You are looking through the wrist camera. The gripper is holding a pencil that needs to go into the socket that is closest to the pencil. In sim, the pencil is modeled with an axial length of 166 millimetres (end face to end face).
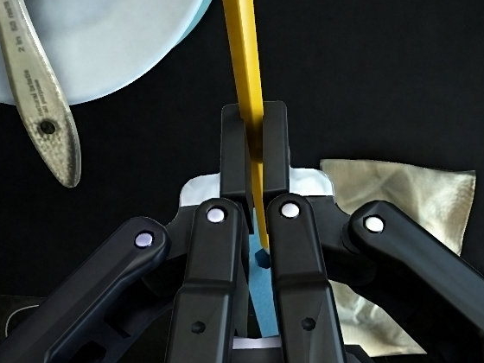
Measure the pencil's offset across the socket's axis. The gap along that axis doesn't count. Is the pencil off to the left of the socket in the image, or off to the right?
It's off to the right.
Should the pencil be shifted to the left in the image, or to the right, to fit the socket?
It should be shifted to the left.
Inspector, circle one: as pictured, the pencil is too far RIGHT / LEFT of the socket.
Right
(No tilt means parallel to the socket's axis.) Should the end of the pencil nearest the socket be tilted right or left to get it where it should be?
right
